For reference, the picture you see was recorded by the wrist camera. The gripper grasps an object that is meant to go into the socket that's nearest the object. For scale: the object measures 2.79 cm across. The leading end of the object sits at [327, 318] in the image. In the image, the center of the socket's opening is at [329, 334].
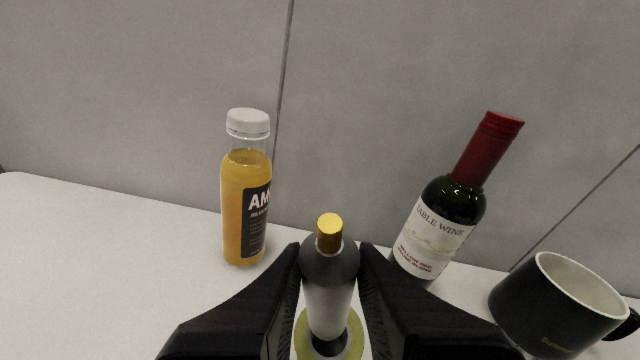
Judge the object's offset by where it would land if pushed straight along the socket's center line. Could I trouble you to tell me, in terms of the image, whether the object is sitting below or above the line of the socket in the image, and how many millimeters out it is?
Above, 6.9 mm
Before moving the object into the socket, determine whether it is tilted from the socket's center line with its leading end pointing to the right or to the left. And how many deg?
right, 1°
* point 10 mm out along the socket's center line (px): [329, 331]
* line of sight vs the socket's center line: 12°
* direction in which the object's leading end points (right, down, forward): [0.01, 0.71, 0.70]
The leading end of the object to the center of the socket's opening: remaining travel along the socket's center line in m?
Unclear from nearly end-on: roughly 0.0060 to 0.0280 m. A look from the side would settle it.
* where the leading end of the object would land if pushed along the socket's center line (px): [326, 324]
